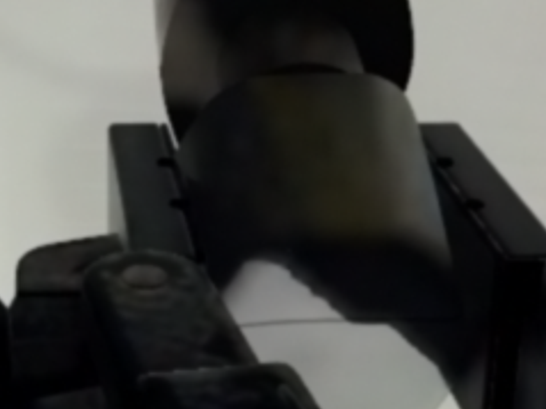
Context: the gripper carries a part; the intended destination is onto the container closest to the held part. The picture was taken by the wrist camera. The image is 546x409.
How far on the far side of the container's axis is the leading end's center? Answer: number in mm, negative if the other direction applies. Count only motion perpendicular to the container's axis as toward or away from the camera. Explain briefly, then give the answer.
Leading end at (289, 207), container at (303, 125)
Gap along the axis ≈ 6.4 mm
Pushed straight on, it lands at (282, 173)
Its miss has a component of 42.8 px further from the camera
Scale that way ≈ 6.49 px/mm
Offset = 42.8 / 6.49 = 6.6 mm
=> +6.6
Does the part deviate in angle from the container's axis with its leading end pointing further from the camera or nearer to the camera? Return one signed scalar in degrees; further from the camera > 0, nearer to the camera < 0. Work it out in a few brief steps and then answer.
If it were straight, the part would be seen about 41° from end-on
It's seen about 52° from end-on
Its rear end leans 52 - 41 = 11° further from the camera, so its leading end points nearer to the camera
=> -11
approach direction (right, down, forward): [0.03, -0.53, 0.85]
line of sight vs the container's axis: 38 deg
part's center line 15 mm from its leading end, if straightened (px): (309, 296)
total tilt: 11 deg
